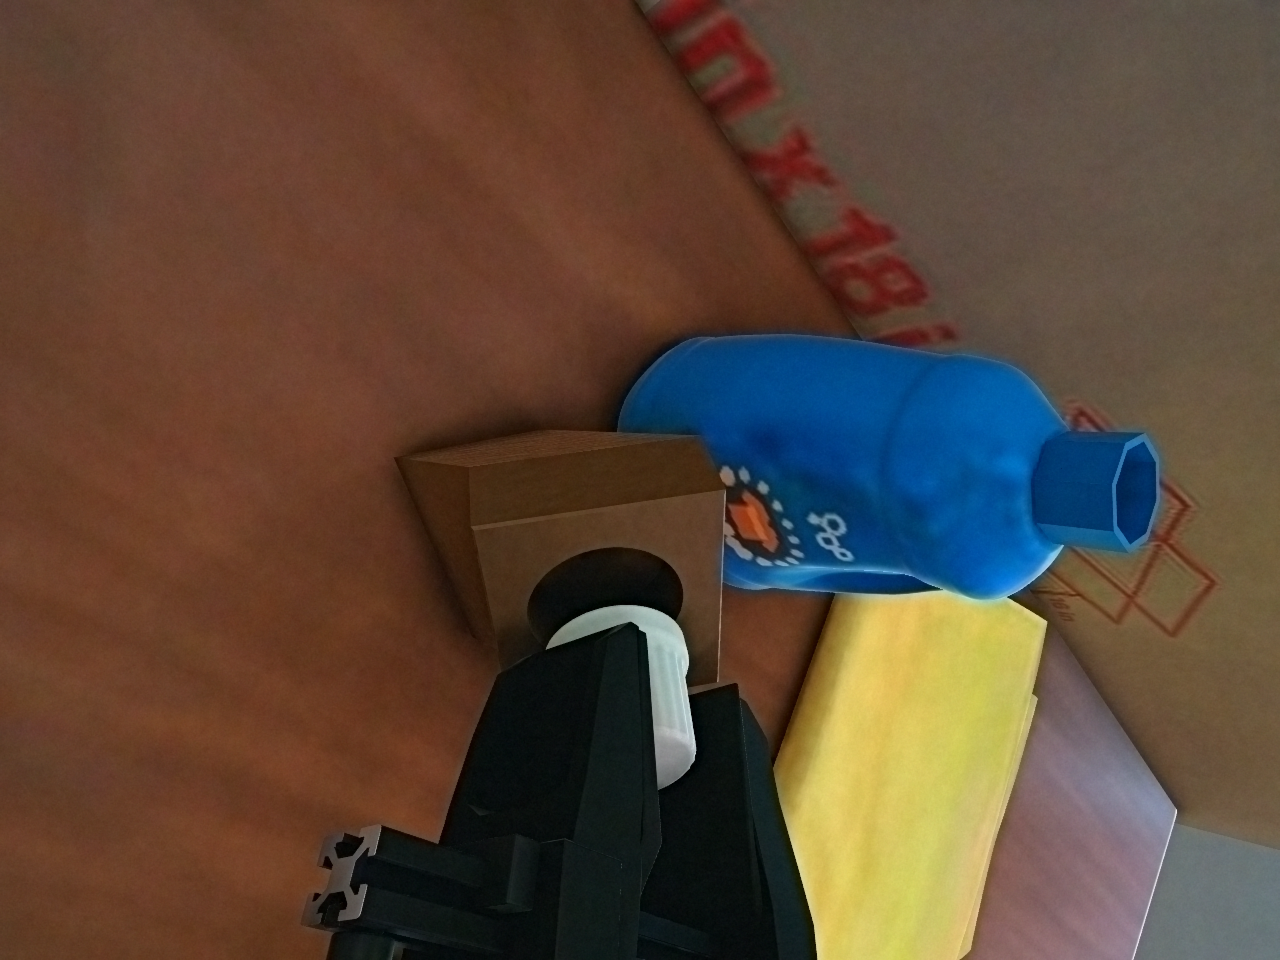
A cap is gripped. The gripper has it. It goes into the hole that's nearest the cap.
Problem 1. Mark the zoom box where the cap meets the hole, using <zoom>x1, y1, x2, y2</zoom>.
<zoom>440, 430, 720, 710</zoom>
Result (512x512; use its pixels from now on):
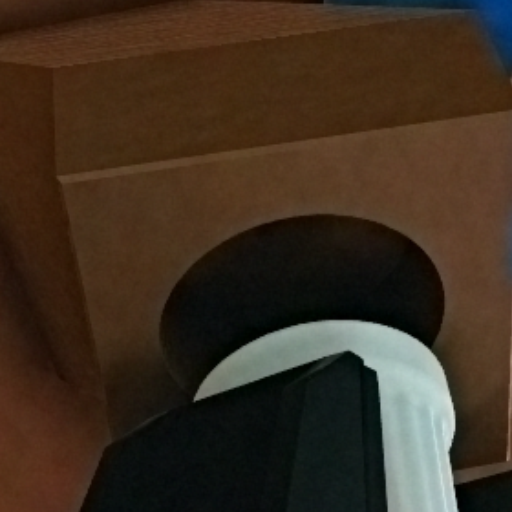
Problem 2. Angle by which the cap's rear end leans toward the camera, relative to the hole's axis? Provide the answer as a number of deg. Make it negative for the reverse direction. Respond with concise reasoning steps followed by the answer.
If it were straight, the cap would be seen about 49° from end-on
It's seen about 53° from end-on
Its rear end leans 53 - 49 = 4° away from the camera, so its leading end points toward the camera
Answer: -4
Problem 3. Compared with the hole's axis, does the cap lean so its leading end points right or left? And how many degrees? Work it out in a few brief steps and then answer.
Leading end at [318, 400]
10 mm back along its center line: [333, 484]
If it were straight, that would be at [335, 479]
The difference has a component of 3.2 px left
At about 10.56 px/mm, that's 3.2 / 10.56 = 0.3 mm
Its rear end leans asin(0.3 / 10) = 2° that way, so its leading end points right
Answer: Right, 2 degrees
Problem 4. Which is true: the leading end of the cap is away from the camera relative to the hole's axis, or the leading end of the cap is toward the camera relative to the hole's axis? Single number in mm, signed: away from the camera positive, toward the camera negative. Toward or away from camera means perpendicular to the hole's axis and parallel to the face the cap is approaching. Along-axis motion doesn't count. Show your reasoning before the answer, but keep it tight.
Leading end at [318, 400], hole at [304, 324]
Gap along the axis ≈ 4.6 mm
Pushed straight in, it lands at [311, 366]
Its miss has a component of 42.3 px away from the camera
Scale that way ≈ 6.83 px/mm
Offset = 42.3 / 6.83 = 6.2 mm
Answer: +6.2
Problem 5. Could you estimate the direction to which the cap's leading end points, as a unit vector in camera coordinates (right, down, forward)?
[-0.17, -0.65, 0.74]
